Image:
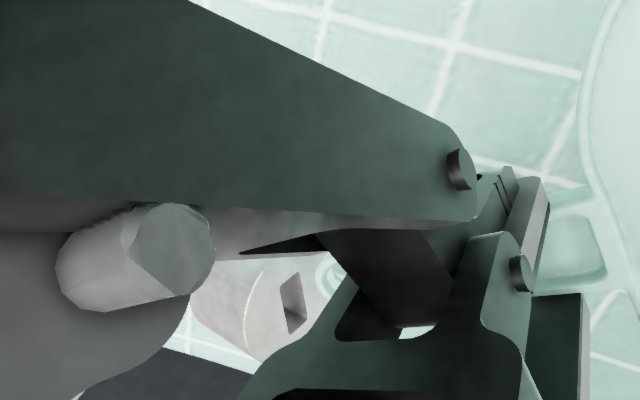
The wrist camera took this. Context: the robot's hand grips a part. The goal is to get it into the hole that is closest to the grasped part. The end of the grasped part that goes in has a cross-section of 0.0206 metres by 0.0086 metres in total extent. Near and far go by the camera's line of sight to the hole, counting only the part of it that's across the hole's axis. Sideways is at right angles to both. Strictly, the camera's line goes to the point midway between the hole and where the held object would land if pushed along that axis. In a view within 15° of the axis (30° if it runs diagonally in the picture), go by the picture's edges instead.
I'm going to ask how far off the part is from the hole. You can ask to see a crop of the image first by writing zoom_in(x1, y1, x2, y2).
zoom_in(200, 160, 410, 370)
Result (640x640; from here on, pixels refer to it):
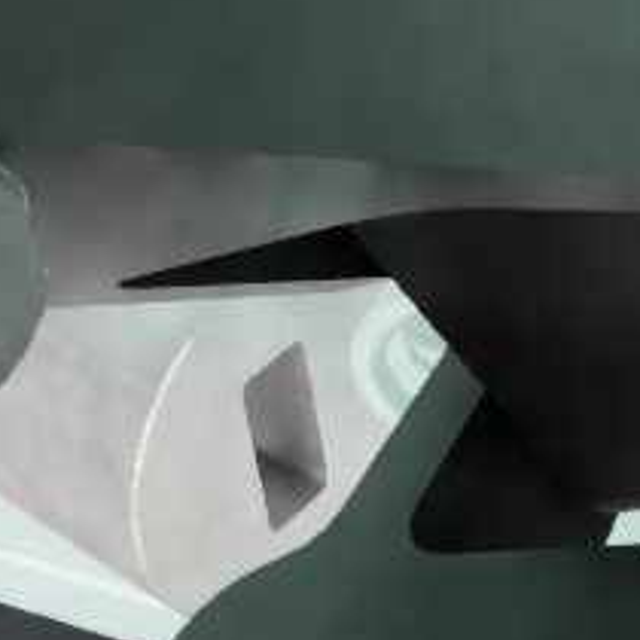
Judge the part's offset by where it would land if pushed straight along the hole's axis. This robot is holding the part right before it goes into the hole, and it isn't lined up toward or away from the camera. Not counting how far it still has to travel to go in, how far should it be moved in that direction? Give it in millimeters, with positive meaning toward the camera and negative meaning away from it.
-7.0 mm
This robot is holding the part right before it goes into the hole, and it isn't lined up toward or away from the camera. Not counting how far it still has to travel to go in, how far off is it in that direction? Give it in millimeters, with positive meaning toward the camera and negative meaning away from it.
+7.0 mm
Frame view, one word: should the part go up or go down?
down
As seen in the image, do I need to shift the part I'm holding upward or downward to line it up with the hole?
downward
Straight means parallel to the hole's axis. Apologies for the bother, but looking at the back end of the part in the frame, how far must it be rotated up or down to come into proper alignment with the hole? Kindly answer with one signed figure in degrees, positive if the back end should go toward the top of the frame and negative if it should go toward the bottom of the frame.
-24°
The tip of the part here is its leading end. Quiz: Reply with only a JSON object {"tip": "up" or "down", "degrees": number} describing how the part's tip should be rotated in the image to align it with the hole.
{"tip": "up", "degrees": 24}
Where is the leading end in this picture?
(372, 369)
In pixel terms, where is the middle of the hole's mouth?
(287, 437)
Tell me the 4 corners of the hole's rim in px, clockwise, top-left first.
(239, 384), (302, 336), (330, 486), (271, 536)
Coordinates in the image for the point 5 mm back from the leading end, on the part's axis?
(409, 363)
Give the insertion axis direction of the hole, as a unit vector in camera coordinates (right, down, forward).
[-0.75, -0.20, 0.63]
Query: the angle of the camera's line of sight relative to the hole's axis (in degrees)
52°
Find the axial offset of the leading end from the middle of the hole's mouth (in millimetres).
12.1 mm
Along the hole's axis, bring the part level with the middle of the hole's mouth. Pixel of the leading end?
(291, 335)
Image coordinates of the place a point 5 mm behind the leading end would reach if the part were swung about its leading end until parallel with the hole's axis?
(409, 385)
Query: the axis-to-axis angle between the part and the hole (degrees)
26°
